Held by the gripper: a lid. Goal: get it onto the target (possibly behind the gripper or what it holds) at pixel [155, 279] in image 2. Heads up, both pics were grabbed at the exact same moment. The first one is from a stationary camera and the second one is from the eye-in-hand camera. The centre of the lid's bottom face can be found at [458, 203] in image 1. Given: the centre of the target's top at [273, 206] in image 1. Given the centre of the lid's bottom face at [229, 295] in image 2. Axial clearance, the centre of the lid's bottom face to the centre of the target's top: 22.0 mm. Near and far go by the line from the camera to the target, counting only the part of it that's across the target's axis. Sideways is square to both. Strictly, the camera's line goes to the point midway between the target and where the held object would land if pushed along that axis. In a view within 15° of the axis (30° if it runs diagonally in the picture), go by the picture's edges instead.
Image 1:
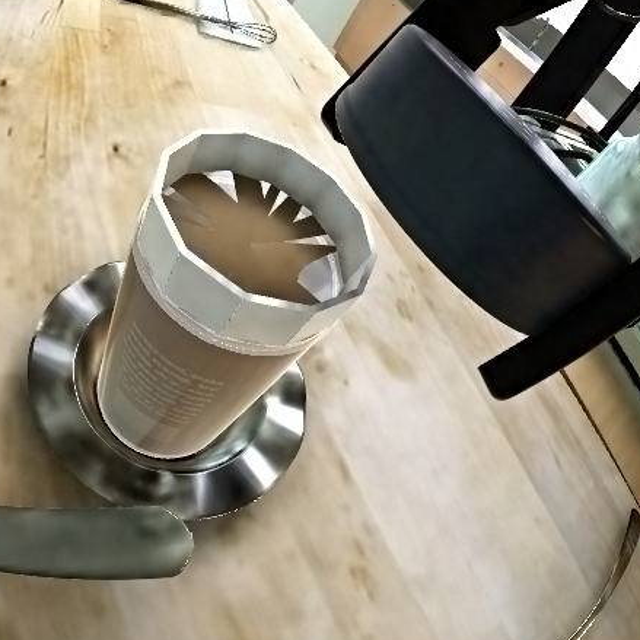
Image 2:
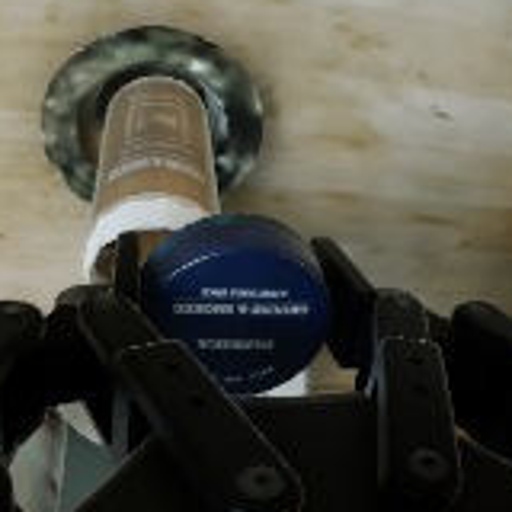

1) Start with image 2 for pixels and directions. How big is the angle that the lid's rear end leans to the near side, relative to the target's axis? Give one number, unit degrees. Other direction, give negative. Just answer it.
+10
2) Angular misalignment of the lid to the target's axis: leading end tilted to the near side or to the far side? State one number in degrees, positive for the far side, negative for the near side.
+10
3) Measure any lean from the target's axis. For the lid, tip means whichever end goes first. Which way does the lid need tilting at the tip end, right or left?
Right
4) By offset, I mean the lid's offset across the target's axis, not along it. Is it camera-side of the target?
Yes.
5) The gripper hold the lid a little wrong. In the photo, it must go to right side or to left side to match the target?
Left side
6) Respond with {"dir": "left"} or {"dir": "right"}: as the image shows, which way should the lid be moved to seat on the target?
{"dir": "left"}
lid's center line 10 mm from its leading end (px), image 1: [502, 161]
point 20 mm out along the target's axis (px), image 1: [323, 123]
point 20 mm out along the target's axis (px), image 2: [155, 326]
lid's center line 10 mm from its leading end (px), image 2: [234, 317]
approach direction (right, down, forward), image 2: [0.01, -0.62, 0.79]
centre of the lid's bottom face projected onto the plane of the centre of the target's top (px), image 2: [222, 242]
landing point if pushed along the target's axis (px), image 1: [385, 282]
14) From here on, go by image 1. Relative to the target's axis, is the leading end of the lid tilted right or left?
left
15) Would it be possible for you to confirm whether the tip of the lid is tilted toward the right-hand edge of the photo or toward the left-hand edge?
It is tilted toward the left-hand edge.
